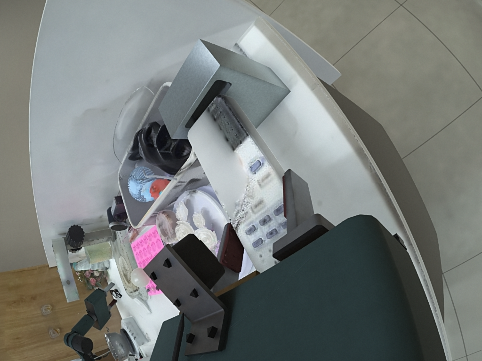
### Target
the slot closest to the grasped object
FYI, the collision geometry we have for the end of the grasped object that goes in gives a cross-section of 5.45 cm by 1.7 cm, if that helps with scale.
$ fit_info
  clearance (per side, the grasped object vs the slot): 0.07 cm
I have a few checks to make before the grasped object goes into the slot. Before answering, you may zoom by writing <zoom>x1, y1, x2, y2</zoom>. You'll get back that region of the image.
<zoom>100, 10, 360, 270</zoom>
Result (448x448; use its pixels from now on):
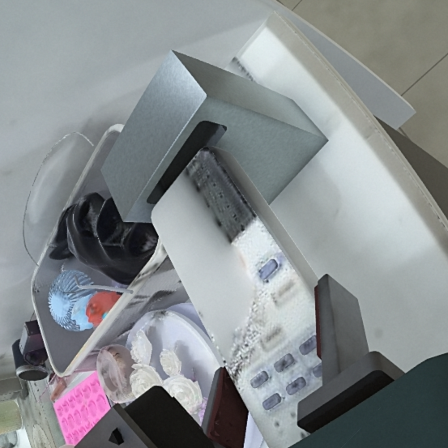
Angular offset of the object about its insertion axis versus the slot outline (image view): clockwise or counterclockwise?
clockwise
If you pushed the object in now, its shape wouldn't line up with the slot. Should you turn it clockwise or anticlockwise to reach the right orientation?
Turn it anticlockwise.
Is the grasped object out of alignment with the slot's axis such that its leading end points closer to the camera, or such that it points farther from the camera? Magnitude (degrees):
0°
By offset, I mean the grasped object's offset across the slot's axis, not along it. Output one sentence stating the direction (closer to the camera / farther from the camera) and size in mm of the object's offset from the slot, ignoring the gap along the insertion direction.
The object is 8.9 mm farther from the camera.
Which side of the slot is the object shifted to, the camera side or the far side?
The far side, 8.9 mm.
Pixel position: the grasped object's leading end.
(185, 180)
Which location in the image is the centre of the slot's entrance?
(184, 165)
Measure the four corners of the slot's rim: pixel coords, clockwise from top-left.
(201, 119), (229, 126), (171, 205), (144, 203)
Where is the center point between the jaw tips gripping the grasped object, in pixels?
(280, 339)
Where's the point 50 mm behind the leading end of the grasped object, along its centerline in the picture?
(230, 256)
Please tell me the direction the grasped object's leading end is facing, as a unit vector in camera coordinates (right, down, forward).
[-0.47, -0.81, 0.33]
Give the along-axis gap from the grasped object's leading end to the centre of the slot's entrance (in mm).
1.6 mm
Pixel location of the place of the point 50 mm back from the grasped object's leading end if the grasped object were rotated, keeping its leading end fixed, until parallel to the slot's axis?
(230, 256)
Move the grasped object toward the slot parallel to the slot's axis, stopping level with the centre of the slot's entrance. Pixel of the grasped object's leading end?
(184, 178)
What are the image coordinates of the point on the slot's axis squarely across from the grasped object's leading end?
(186, 167)
